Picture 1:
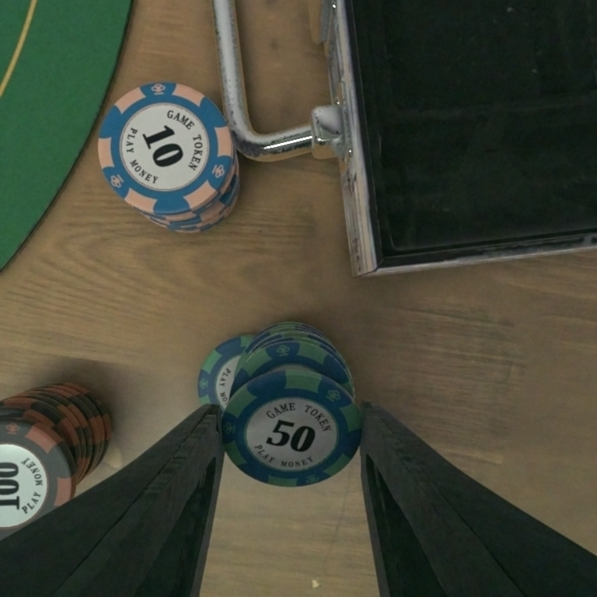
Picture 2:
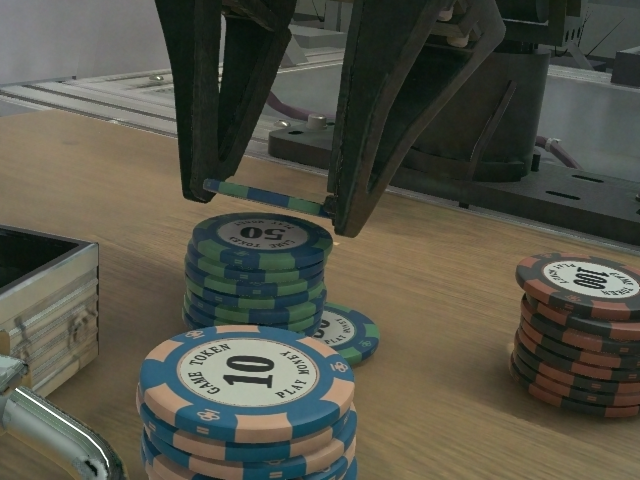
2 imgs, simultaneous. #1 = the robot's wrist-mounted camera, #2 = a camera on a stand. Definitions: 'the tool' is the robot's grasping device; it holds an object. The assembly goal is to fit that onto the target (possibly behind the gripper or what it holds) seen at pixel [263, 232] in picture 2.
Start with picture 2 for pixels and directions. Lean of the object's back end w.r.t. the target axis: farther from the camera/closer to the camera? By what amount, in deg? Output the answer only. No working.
farther, 18 degrees
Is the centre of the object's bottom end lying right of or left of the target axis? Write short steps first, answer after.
Leading end at (271, 205), target at (263, 232)
Gap along the axis ≈ 7.2 mm
Pushed straight on, it lands at (269, 229)
Its miss has a component of 6.1 px right
Scale that way ≈ 3.52 px/mm
Offset = 6.1 / 3.52 = 1.7 mm
Final answer: right
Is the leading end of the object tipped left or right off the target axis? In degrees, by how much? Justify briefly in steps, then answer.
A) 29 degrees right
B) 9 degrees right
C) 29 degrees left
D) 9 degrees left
Leading end at (271, 205)
10 mm back along its center line: (279, 170)
If it were straight, that would be at (273, 171)
The difference has a component of 5.5 px right
At about 3.56 px/mm, that's 5.5 / 3.56 = 1.5 mm
Its back end leans asin(1.5 / 10) = 9° that way, so its leading end points left
Final answer: D
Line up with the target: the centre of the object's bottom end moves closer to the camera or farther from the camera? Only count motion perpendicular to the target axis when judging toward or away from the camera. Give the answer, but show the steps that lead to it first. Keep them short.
Picture 2: leading end at (271, 205), target at (263, 232)
Picture 1: leading end at (291, 427), target at (291, 406)
Let g be the gap along the axis, d the offset away from picture 2's camera, and s the offset to the right in picture 2
s ≈ 1.7 mm
In picture 2 it looks 7.9 mm out along the axis: 0.94 g + 0.33 d = 7.9
In picture 1 it looks 5.9 mm out along the axis: 0.32 g + 0.86 d + 0.4 s = 5.9
Solving: g = 7.2 mm, d = 3.4 mm
Final answer: closer
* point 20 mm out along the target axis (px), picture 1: (292, 433)
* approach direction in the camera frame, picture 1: [-0.03, 0.00, 1.00]
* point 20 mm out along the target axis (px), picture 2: (268, 164)
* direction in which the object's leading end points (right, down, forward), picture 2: [-0.23, 0.97, 0.01]
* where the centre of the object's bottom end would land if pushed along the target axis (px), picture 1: (291, 418)
